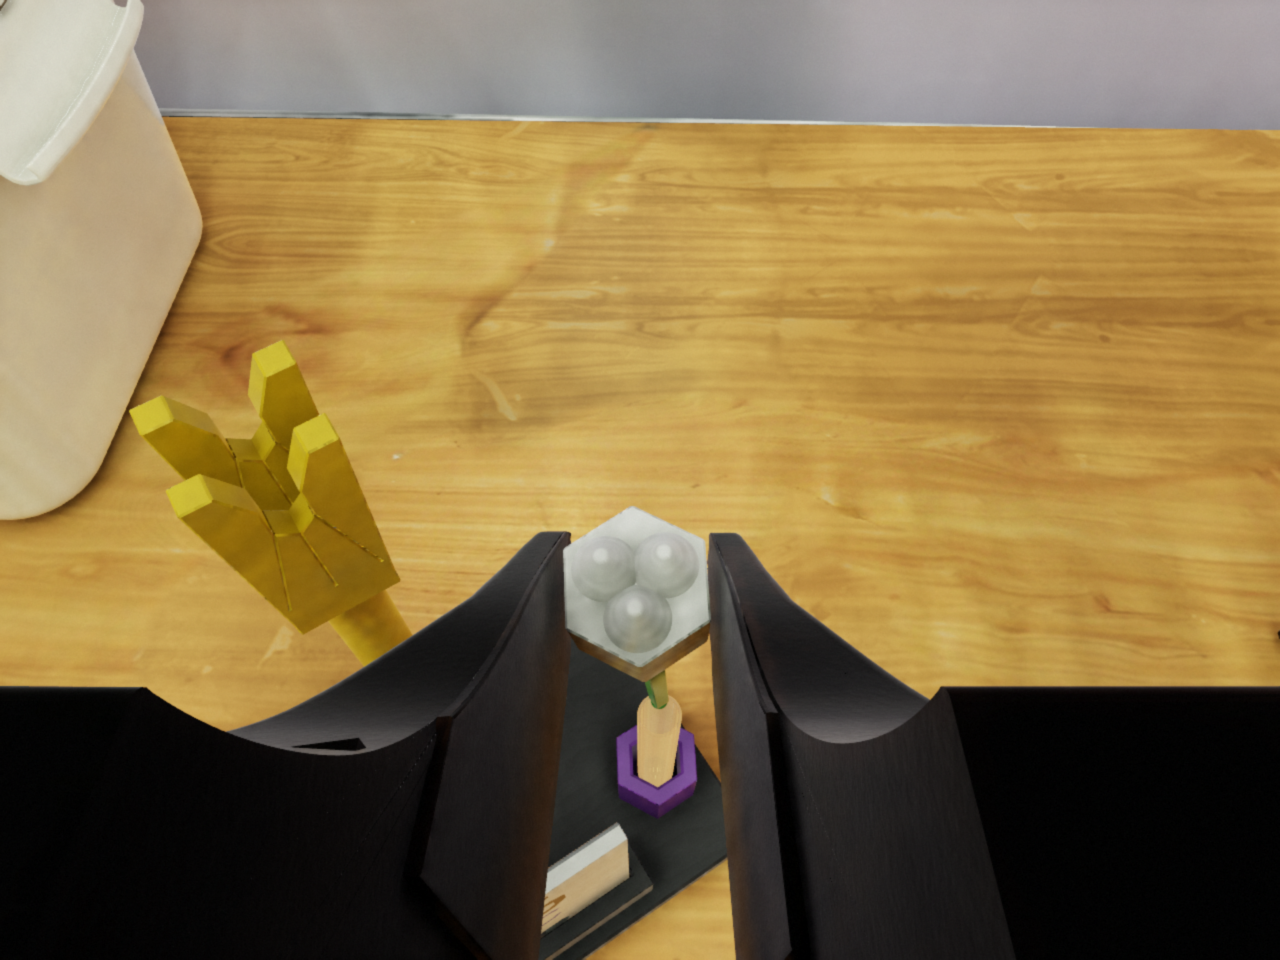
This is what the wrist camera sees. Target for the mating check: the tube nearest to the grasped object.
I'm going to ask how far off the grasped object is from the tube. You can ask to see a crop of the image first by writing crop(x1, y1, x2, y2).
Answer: crop(590, 610, 740, 760)
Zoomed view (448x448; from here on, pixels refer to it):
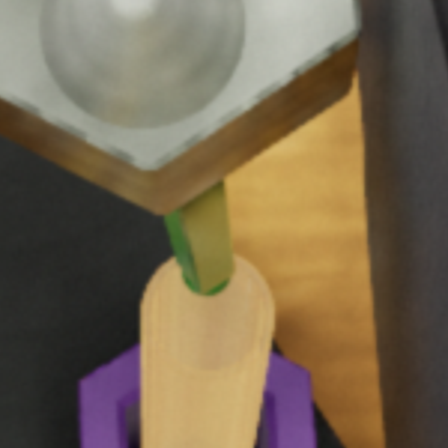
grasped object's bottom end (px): [207, 272]
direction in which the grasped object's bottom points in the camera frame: [0.04, 0.33, 0.94]
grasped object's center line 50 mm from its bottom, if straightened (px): [221, 84]
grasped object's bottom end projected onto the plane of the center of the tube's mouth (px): [204, 308]
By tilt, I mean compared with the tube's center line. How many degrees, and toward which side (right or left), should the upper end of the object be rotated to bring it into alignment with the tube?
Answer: 2° to the right
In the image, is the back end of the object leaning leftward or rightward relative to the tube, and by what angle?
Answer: Leftward, 2°
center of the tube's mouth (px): [208, 313]
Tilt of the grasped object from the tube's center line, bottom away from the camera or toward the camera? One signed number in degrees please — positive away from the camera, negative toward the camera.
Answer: +10
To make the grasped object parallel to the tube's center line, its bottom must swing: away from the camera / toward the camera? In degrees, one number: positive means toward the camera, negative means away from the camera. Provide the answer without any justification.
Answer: +10
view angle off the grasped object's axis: 6°
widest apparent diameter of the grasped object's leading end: 48 px
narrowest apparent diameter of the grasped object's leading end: 47 px
